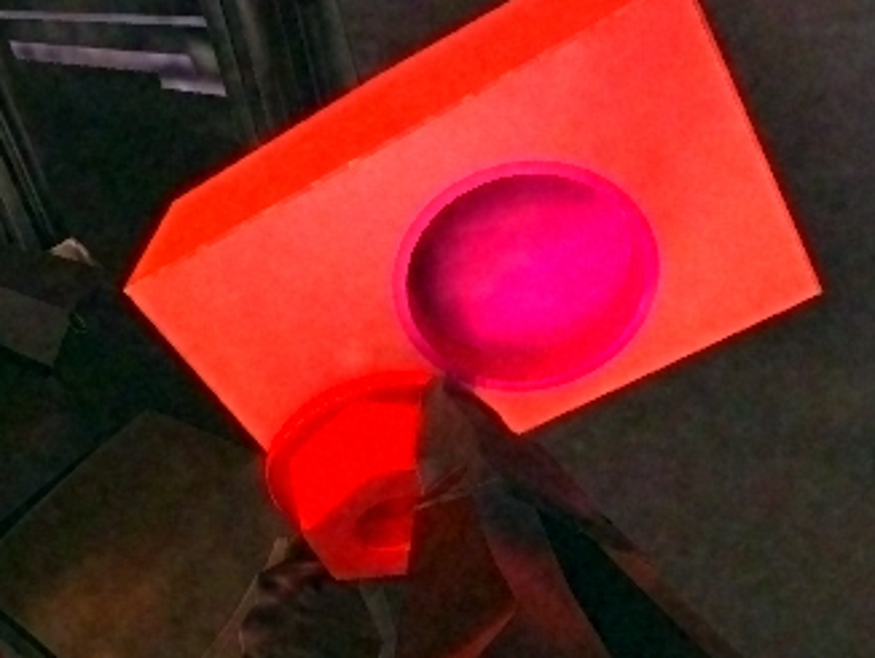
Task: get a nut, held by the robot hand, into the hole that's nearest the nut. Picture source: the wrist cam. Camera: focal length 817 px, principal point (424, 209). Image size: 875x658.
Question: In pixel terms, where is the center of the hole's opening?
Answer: (526, 284)

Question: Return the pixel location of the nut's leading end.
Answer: (378, 449)

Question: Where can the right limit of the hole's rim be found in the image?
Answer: (645, 271)

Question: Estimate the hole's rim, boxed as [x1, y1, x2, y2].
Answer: [406, 174, 644, 381]

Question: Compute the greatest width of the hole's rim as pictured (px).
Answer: 241 px

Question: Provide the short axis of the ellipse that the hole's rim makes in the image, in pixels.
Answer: 204 px

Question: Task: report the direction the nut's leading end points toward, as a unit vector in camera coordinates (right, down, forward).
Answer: [-0.24, -0.56, 0.79]

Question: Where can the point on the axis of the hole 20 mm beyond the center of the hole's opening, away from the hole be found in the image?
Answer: (547, 359)

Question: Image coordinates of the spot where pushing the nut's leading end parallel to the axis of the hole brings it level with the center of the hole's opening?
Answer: (379, 392)

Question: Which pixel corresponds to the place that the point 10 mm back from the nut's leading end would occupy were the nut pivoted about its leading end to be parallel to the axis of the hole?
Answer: (377, 498)

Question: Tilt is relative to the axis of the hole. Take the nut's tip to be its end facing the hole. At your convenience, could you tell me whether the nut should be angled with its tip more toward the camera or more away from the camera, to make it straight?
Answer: Away

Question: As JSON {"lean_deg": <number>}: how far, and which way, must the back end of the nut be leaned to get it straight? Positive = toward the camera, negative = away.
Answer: {"lean_deg": 11}

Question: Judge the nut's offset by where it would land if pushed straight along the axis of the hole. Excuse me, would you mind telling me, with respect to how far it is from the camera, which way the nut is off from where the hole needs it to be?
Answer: Too far from the camera

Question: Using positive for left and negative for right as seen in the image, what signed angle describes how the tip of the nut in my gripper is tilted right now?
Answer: 11°

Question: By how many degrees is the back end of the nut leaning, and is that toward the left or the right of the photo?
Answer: 11°, toward the right.

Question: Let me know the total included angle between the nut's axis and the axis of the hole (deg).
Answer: 16°
